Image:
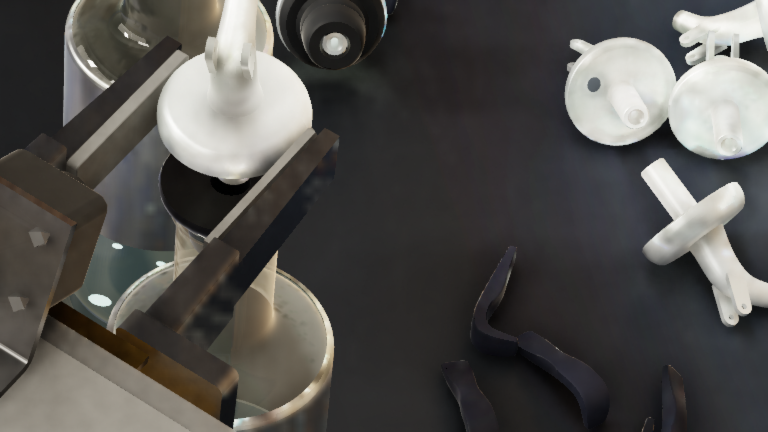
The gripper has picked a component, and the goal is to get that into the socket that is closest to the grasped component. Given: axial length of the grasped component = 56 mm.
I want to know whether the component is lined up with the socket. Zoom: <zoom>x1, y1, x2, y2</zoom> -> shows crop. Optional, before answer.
<zoom>150, 70, 320, 240</zoom>
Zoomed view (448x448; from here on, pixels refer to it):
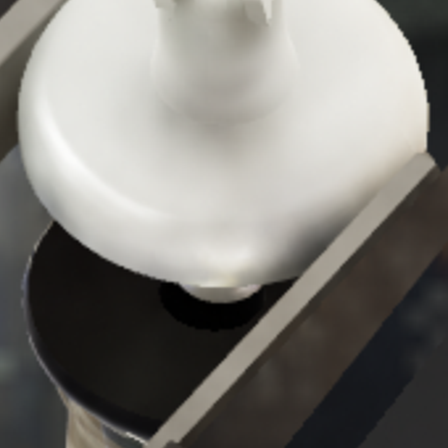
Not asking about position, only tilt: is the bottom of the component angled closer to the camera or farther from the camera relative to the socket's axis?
Farther
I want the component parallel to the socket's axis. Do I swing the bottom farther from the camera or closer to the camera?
Closer
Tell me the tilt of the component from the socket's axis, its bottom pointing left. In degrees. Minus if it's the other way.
-2
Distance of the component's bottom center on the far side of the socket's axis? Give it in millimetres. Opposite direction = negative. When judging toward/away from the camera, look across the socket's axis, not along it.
0
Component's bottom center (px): (221,268)
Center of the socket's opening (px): (212,292)
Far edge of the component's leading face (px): (223,231)
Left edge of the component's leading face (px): (172,266)
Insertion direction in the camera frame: [-0.08, 0.68, 0.73]
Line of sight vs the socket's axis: 44°
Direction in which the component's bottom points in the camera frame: [-0.05, 0.61, 0.79]
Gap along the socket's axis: 3 mm
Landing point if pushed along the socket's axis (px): (219,294)
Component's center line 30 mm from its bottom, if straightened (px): (237,24)
